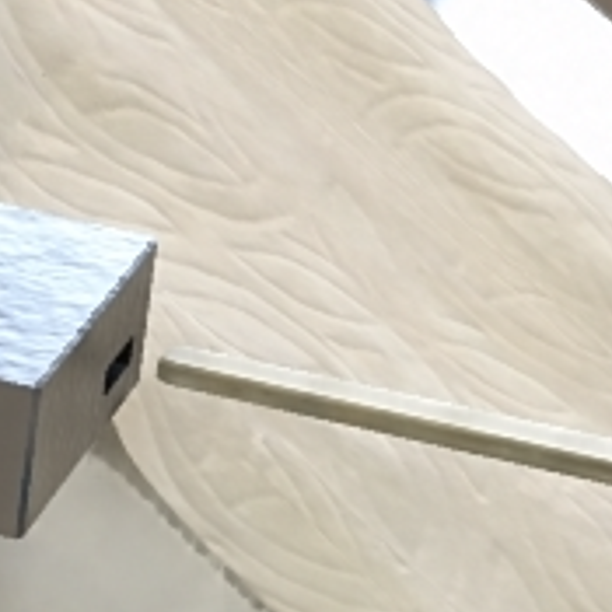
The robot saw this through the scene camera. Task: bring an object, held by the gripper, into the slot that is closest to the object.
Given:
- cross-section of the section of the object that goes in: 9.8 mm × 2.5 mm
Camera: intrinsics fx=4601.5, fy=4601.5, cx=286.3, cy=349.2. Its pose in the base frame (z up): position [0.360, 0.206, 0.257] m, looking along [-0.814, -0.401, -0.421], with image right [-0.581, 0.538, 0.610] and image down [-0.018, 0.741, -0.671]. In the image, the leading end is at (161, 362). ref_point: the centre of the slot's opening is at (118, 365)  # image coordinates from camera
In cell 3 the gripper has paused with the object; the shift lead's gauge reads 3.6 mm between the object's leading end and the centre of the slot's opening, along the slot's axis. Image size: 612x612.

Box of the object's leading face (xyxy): [149, 342, 173, 381]
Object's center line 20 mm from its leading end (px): (352, 404)
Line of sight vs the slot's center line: 78°
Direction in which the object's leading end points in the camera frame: [-0.96, -0.21, 0.17]
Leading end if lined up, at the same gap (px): (152, 373)
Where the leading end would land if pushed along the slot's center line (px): (127, 354)

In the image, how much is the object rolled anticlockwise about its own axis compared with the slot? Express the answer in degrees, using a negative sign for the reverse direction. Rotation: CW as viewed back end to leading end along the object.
-10

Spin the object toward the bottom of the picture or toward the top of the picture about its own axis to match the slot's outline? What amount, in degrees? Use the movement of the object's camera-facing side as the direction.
10° down

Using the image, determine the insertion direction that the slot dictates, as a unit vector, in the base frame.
[0.42, -0.74, -0.52]

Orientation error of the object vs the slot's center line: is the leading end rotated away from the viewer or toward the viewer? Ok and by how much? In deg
0°

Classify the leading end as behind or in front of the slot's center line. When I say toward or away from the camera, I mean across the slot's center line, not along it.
Behind

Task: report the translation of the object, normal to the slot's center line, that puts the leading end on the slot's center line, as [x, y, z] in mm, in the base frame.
[3.1, 1.7, 0.1]

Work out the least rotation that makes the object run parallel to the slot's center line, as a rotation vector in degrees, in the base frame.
[0, 0, 0]

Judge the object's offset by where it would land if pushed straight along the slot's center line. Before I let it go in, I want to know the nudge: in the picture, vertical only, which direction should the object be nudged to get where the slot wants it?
Down
